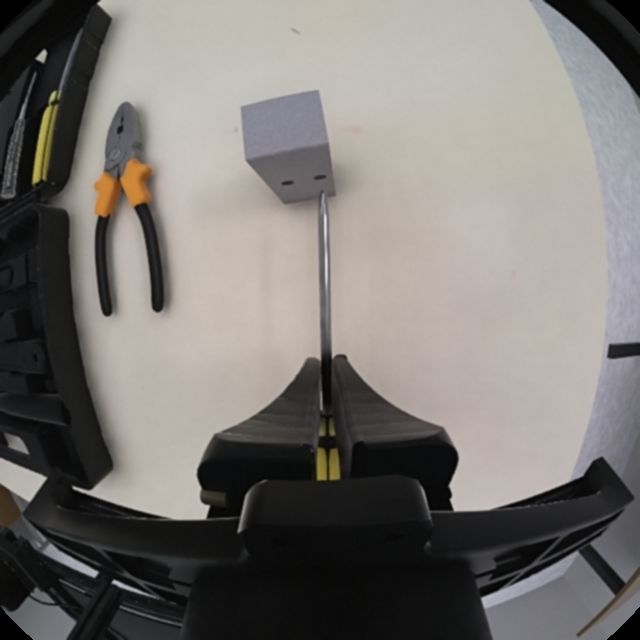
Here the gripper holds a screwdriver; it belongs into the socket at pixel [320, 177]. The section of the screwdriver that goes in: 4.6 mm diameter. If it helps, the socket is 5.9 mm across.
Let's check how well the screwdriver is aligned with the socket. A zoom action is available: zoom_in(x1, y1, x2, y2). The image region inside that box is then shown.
zoom_in(260, 130, 410, 280)
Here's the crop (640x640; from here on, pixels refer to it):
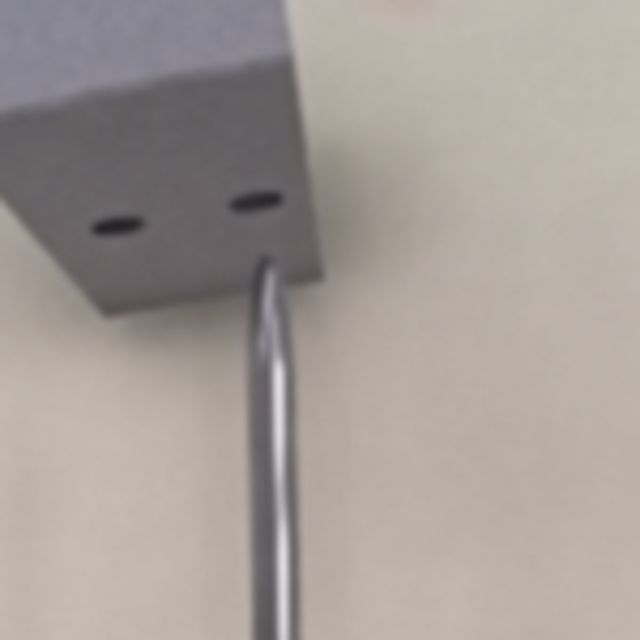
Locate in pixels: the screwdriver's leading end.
[267, 258]
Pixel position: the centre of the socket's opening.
[256, 201]
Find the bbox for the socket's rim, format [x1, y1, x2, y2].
[228, 191, 285, 211]
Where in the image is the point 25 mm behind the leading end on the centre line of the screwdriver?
[274, 513]
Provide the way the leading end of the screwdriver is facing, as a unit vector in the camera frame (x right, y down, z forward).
[-0.02, -0.99, -0.13]
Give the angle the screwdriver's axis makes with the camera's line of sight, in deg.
72 degrees
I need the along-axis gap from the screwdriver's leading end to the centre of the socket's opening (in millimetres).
9.3 mm
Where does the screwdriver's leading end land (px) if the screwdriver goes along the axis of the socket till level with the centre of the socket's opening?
[253, 170]
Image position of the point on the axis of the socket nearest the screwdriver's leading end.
[269, 284]
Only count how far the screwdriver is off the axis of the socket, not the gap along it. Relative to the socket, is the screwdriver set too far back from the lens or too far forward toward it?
Too far forward toward the lens, 9.3 mm.
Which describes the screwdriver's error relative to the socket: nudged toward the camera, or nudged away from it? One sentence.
It's nudged toward the camera.
